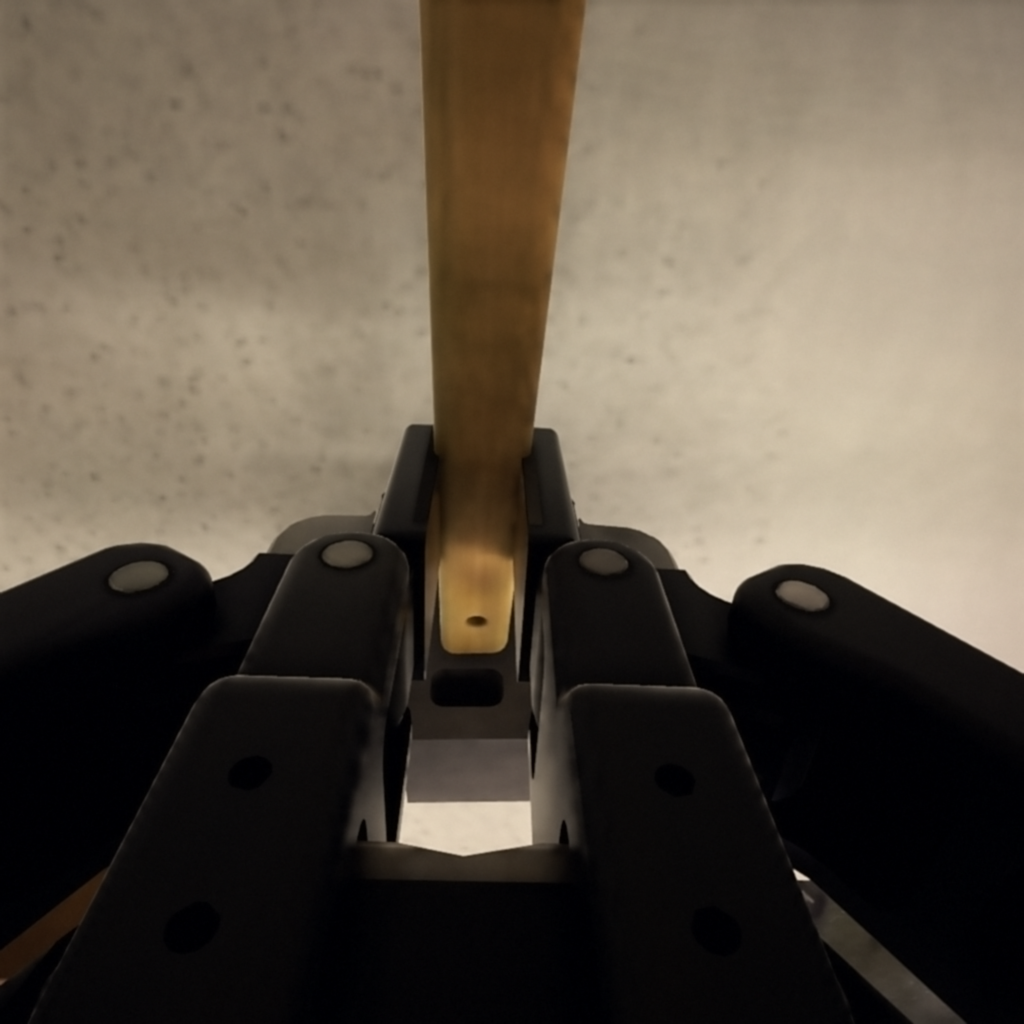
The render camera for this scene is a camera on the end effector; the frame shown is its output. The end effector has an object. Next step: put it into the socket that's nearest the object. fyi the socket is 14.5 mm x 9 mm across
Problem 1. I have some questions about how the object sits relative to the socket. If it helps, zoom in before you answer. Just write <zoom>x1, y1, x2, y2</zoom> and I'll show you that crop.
<zoom>300, 440, 660, 800</zoom>
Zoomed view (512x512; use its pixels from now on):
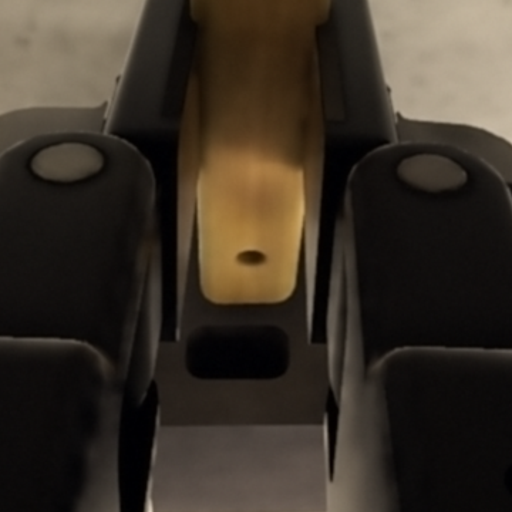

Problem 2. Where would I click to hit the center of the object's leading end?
(247, 285)

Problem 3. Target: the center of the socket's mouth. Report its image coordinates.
(237, 351)

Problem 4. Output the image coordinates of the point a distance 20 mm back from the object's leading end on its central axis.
(251, 202)

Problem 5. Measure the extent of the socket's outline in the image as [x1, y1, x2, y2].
[185, 325, 289, 379]

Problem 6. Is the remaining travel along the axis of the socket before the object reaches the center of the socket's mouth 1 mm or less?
No

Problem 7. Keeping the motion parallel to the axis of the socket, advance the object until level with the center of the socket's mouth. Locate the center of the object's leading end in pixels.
(246, 310)

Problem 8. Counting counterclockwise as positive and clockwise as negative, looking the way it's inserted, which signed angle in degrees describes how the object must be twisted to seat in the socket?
-2°

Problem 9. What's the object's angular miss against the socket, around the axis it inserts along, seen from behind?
2 degrees counterclockwise

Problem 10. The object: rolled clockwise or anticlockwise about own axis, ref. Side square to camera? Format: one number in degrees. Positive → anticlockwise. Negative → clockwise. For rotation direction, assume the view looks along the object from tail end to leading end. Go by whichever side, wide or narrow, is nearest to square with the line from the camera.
4

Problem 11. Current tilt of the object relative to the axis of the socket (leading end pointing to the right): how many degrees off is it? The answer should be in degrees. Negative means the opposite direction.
-1

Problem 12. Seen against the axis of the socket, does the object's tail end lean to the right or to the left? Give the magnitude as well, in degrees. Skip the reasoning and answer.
1 deg right

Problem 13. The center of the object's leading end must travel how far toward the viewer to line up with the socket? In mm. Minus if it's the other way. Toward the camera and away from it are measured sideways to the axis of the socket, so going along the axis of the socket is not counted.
7

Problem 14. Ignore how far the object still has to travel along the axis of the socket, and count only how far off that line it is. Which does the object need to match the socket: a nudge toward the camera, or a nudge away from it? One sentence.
It needs a nudge toward the camera.

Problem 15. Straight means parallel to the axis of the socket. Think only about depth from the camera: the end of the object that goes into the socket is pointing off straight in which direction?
Away from the camera

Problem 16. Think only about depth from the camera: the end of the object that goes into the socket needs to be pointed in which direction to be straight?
Toward the camera
